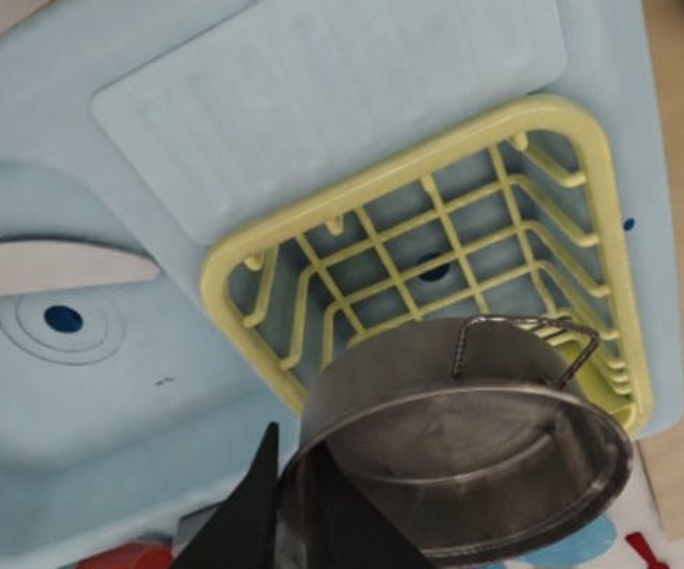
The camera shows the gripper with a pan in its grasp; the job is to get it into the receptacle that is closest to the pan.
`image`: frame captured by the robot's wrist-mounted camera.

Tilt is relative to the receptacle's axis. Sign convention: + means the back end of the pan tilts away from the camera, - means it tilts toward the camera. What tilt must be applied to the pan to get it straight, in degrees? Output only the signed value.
-3
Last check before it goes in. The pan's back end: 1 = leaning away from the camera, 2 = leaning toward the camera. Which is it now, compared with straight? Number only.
1
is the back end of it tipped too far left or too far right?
left
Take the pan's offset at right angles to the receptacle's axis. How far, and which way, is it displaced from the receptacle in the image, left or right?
13 mm left
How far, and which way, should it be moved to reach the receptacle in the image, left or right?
13 mm right
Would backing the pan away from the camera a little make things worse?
No
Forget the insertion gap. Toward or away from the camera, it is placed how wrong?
Too much toward the camera
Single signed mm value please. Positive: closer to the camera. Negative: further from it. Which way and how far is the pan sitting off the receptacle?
19
